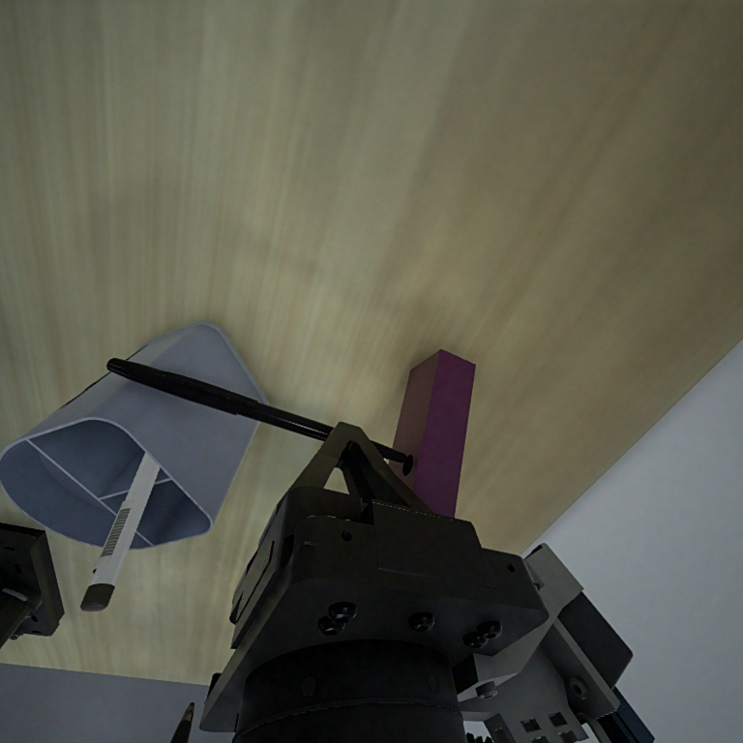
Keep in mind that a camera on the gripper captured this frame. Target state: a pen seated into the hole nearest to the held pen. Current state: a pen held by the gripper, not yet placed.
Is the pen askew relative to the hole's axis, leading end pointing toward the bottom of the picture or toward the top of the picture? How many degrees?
1 deg up
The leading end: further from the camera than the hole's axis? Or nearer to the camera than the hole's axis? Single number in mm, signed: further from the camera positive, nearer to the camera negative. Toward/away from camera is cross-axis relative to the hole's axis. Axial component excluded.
1.5
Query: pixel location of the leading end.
(405, 459)
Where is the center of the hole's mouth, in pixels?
(407, 465)
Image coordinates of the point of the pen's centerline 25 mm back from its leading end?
(364, 445)
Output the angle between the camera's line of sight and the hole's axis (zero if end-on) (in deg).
65
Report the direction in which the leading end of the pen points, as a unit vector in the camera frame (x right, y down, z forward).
[0.91, 0.35, 0.23]
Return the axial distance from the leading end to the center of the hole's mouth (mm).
1.5
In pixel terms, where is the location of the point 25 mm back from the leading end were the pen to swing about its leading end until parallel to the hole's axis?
(365, 444)
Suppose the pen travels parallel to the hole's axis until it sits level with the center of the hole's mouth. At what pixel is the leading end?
(408, 459)
